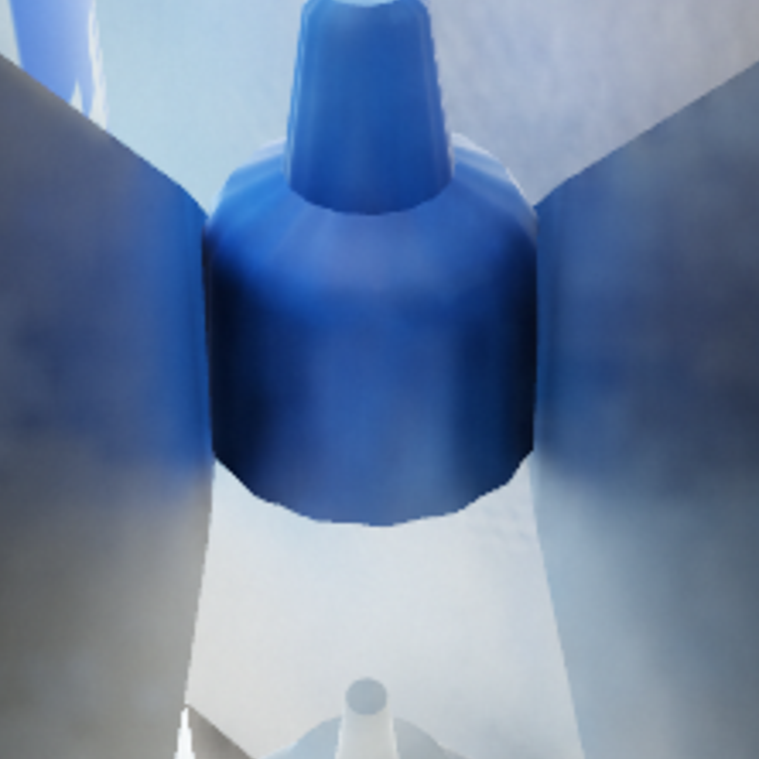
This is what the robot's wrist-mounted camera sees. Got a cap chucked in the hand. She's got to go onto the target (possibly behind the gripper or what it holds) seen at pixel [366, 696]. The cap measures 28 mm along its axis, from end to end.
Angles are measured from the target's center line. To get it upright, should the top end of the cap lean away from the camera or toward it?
toward
